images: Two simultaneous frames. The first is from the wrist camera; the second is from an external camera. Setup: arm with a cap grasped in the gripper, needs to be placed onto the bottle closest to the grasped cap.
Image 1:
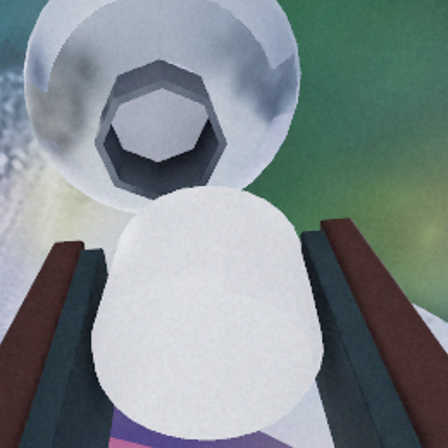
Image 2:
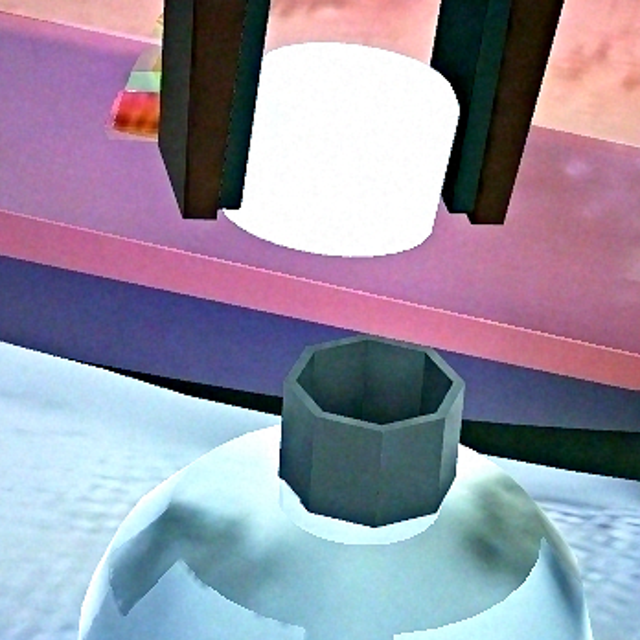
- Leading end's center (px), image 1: (208,264)
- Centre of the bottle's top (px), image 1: (162,143)
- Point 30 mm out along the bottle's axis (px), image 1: (170,240)
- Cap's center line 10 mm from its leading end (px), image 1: (211,316)
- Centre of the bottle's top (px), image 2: (374,381)
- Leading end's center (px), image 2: (326,210)
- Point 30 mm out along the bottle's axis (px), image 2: (390,180)
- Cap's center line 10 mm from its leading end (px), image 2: (336,139)
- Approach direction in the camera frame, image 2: [-0.07, 0.84, 0.54]
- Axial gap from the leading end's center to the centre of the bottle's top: 0.019 m
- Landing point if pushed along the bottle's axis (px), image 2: (318,333)
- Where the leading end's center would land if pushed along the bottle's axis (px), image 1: (196,201)

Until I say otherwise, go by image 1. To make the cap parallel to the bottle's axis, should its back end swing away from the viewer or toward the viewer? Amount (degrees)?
5.2° toward

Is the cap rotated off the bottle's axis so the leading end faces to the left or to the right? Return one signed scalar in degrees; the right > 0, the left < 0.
5.3

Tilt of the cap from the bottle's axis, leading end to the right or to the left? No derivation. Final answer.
Right

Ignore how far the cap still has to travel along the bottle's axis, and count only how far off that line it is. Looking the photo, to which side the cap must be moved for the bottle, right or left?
Left

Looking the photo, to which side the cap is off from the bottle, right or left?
Right

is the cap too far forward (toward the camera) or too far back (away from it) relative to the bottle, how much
too far back, 13 mm

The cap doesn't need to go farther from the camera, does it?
No, it doesn't.
